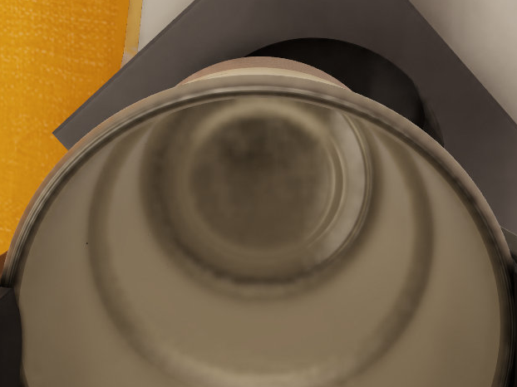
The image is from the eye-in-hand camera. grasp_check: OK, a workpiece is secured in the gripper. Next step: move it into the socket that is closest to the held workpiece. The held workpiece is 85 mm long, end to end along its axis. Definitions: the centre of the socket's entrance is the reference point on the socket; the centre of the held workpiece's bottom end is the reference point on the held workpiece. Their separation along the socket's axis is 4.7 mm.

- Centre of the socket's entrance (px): (312, 167)
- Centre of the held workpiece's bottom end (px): (260, 180)
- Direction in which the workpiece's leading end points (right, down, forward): [0.02, -0.14, 0.99]
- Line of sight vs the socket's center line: 17 deg
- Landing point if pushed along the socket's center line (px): (261, 175)
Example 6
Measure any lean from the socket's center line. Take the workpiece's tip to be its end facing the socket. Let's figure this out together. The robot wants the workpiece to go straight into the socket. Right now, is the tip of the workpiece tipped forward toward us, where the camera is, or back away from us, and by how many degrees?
Back away from us, 3 degrees.
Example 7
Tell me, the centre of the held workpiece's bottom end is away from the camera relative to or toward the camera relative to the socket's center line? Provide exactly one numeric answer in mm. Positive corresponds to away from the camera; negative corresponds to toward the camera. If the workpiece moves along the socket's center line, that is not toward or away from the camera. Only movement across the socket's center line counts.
4.6
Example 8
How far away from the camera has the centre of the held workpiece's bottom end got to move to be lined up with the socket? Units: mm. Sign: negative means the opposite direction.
-4.6
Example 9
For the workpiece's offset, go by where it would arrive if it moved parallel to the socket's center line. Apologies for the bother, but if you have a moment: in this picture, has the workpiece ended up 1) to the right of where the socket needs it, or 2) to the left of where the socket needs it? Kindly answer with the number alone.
2
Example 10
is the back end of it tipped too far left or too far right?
right
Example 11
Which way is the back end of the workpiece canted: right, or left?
It's canted right.
